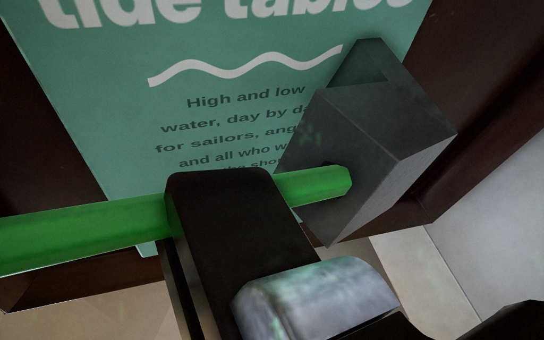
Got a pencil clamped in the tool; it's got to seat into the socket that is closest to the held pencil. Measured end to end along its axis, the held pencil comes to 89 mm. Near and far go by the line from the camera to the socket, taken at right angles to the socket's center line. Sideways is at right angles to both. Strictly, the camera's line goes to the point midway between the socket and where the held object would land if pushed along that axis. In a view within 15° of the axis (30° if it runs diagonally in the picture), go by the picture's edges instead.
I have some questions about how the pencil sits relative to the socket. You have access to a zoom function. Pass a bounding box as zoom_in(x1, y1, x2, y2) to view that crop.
zoom_in(270, 90, 440, 260)
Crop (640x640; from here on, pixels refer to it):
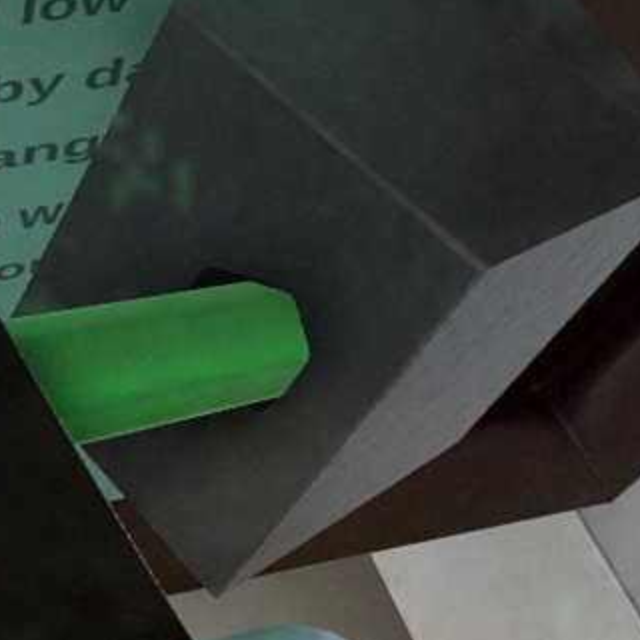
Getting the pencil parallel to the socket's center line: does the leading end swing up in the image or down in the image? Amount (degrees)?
9 degrees up
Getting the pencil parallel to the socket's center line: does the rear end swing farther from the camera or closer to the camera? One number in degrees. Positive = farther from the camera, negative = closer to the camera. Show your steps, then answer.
If it were straight, the pencil would be seen about 38° from end-on
It's seen about 43° from end-on
Its rear end leans 43 - 38 = 5° farther from the camera, so its leading end points closer to the camera
=> -5
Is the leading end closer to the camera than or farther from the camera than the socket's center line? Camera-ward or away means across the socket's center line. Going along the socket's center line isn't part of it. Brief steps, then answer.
Leading end at (265, 338), socket at (234, 339)
Gap along the axis ≈ 5.5 mm
Pushed straight in, it lands at (306, 320)
Its miss has a component of 72.7 px closer to the camera
Scale that way ≈ 10.09 px/mm
Offset = 72.7 / 10.09 = 7.2 mm
=> closer
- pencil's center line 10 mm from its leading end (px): (168, 357)
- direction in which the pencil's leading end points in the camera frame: [0.80, -0.12, 0.59]
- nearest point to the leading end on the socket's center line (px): (193, 356)
